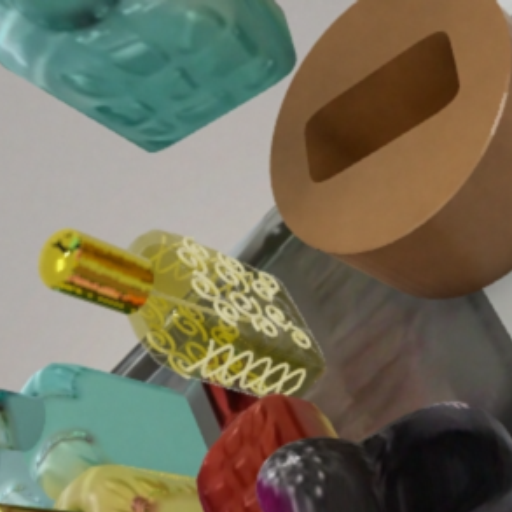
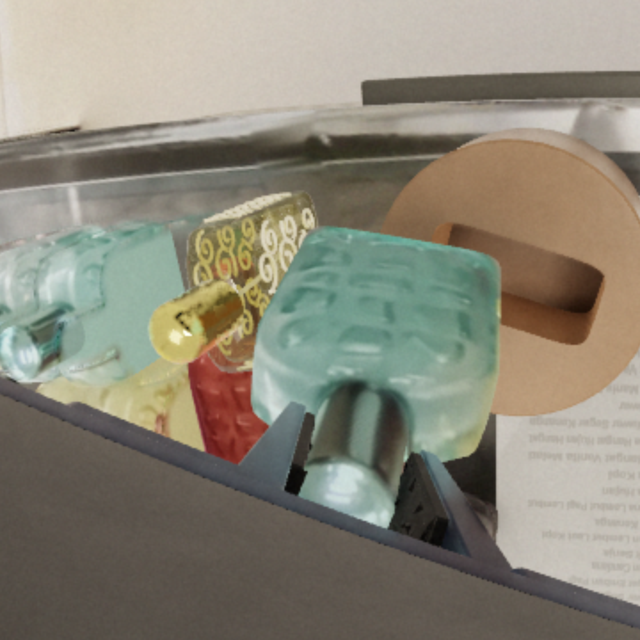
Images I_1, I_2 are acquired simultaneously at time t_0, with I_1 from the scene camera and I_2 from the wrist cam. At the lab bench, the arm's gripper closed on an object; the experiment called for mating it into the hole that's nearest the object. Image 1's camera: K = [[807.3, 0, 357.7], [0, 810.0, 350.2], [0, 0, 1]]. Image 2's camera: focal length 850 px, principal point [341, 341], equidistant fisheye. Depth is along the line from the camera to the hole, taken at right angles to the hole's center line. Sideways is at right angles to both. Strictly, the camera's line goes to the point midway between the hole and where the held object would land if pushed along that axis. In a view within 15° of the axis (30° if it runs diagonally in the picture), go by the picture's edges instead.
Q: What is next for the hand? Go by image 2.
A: Swing the object's back end 9.1° to the left and 10.0° toward the top of the picture, pivoting on its leading end. Roll it 3.7° clockwise, as seen from its back end. Shift the object 29.0 mm to the right and 10.9 mm toward the bottom of the picture. Then slide it straight in.

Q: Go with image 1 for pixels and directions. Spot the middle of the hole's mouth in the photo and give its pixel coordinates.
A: [376, 109]

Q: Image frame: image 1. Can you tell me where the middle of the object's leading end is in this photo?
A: [214, 83]

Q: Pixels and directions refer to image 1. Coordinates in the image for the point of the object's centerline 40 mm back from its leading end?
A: [127, 15]

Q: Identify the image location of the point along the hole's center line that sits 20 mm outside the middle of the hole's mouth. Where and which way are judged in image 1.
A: [337, 80]

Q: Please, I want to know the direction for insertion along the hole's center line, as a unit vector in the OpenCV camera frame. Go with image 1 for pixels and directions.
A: [0.62, 0.24, 0.74]

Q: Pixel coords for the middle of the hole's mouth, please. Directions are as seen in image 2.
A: [511, 283]

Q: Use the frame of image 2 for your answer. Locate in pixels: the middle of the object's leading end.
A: [399, 277]

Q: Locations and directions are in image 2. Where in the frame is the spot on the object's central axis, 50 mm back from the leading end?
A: [377, 360]

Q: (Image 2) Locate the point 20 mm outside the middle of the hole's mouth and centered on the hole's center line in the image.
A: [503, 299]

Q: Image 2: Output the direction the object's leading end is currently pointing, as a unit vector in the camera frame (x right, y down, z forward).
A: [0.17, -0.49, 0.86]

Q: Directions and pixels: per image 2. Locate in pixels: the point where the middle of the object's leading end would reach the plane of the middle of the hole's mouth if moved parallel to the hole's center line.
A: [432, 246]

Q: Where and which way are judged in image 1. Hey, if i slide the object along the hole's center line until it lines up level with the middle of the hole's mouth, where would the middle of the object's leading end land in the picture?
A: [307, 143]
